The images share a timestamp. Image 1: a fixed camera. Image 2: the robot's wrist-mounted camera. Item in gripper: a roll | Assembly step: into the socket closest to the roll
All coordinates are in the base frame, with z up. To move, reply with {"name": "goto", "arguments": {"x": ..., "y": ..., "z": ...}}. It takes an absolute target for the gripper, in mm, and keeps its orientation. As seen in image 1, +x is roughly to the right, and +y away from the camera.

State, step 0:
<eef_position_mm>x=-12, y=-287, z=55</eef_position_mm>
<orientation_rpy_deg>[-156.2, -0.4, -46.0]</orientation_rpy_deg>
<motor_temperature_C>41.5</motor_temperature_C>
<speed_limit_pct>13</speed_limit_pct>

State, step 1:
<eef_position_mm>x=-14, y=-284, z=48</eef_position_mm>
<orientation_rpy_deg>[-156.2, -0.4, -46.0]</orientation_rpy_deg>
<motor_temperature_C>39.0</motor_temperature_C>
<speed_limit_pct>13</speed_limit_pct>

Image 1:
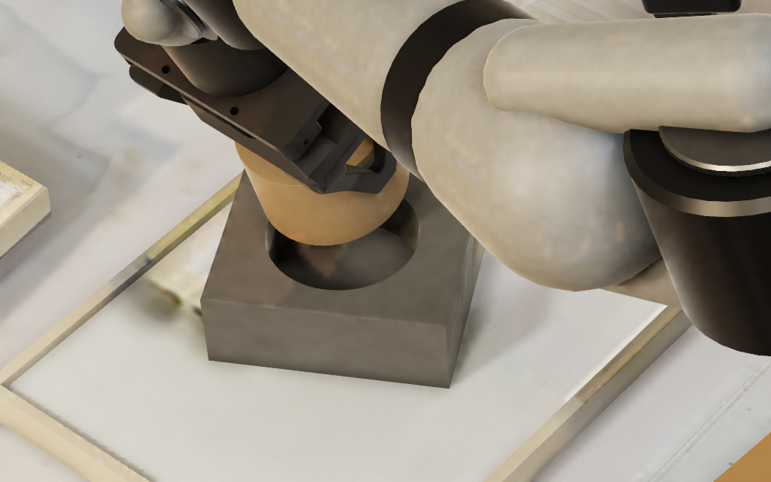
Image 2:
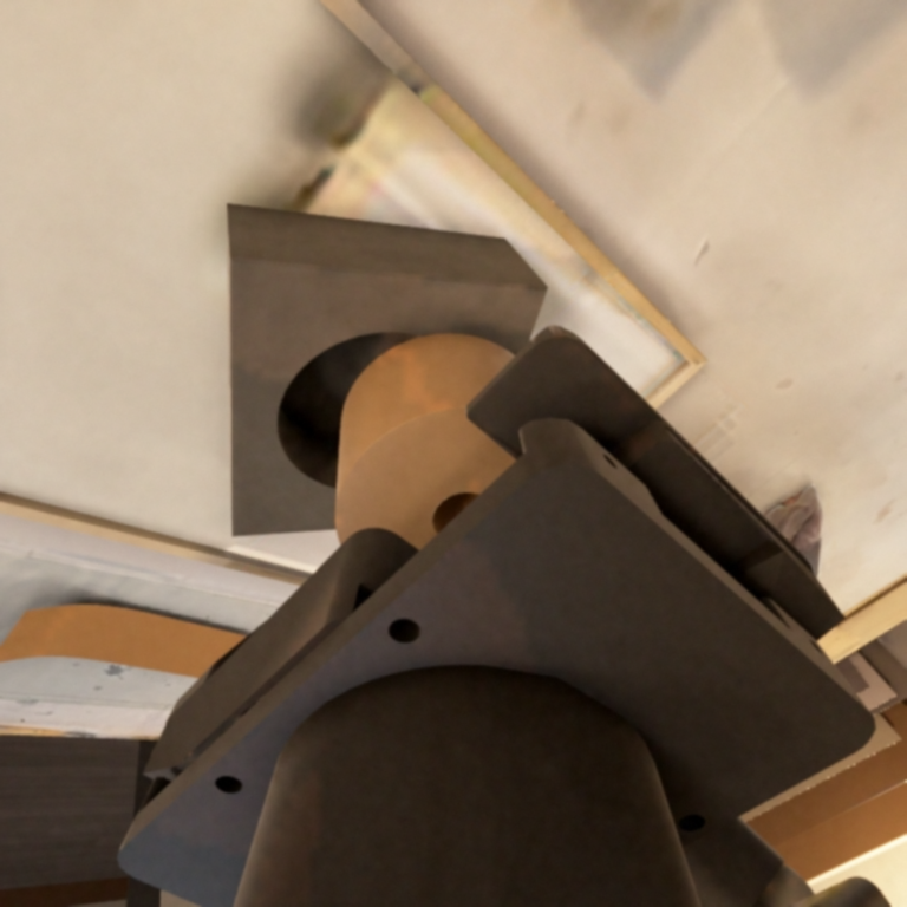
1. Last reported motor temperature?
39.0 C
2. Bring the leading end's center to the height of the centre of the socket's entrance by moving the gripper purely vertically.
{"name": "goto", "arguments": {"x": -14, "y": -284, "z": 35}}
